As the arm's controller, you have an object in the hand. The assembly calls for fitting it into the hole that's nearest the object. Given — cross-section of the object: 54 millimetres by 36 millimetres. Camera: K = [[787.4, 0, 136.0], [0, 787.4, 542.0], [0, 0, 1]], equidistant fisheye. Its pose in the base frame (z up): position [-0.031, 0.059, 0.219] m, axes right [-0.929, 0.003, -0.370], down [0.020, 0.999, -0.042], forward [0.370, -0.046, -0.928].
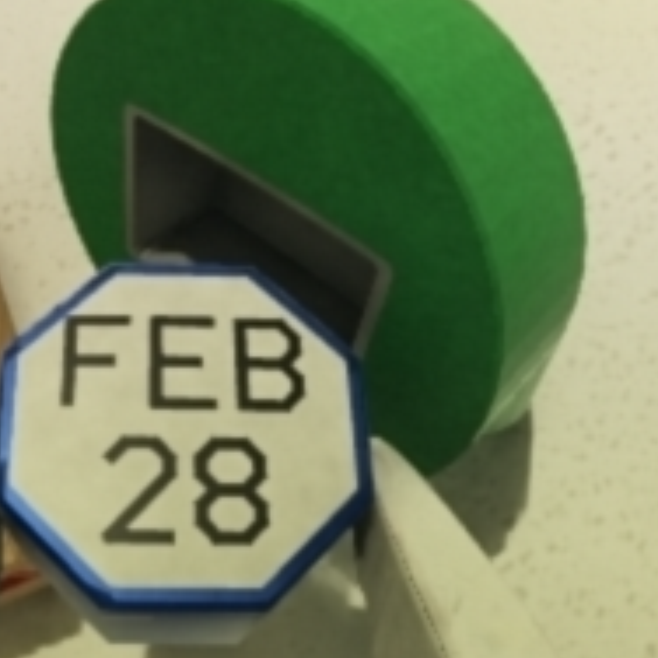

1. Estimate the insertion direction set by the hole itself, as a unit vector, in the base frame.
[-0.57, -0.64, -0.51]
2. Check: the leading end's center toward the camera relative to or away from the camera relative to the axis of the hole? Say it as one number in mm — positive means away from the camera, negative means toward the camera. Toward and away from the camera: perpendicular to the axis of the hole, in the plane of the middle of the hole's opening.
-6.9
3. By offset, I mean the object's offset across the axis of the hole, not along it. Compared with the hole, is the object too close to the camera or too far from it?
Too close
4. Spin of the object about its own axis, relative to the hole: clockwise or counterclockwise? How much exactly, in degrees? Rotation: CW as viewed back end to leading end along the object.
clockwise, 7°
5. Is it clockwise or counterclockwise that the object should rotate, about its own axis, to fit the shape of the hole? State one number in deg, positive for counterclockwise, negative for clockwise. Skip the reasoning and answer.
7
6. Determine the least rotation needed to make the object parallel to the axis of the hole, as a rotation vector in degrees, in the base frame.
[5, -5, 0]
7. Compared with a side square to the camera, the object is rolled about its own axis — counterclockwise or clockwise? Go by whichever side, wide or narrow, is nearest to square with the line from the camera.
counterclockwise
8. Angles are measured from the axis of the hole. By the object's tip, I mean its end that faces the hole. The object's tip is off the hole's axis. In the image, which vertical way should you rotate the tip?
Down
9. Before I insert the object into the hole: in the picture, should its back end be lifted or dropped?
Lifted
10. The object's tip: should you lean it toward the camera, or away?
away
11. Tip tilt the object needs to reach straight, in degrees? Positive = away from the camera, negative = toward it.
+6°
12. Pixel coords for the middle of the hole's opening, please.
[237, 256]
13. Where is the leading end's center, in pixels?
[287, 361]
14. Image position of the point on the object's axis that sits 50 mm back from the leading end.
[73, 560]
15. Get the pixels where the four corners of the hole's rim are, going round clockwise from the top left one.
[133, 112], [380, 266], [332, 402], [133, 252]
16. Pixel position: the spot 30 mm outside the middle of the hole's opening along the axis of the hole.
[118, 339]
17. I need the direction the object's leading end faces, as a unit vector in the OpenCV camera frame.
[0.71, -0.68, 0.18]
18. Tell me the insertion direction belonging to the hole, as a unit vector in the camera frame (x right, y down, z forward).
[0.72, -0.63, 0.30]
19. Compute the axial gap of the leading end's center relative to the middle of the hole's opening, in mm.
10.3 mm
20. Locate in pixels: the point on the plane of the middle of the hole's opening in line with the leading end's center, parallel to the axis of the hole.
[323, 332]
